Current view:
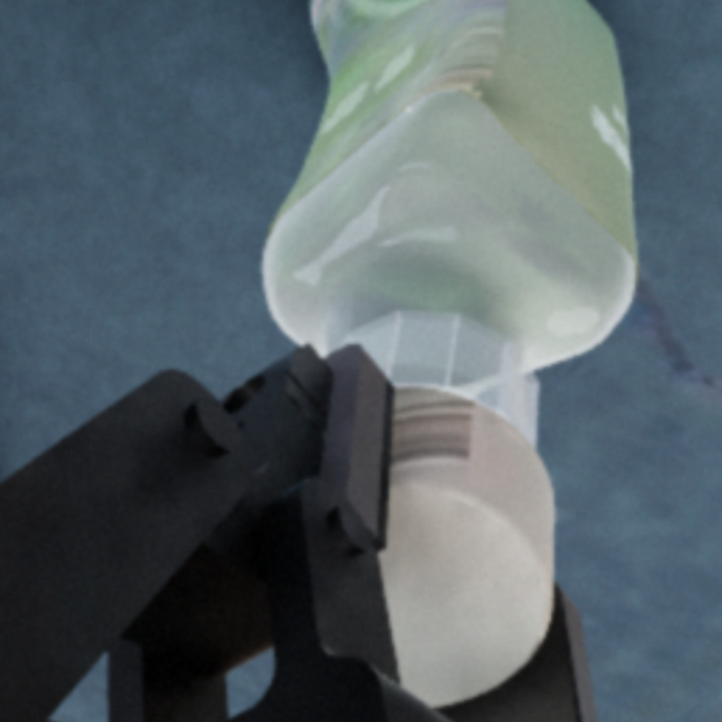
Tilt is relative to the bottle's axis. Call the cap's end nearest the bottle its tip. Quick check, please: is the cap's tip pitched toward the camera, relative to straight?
No
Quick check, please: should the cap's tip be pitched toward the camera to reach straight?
Yes
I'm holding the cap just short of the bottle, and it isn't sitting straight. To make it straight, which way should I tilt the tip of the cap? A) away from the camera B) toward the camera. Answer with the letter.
B
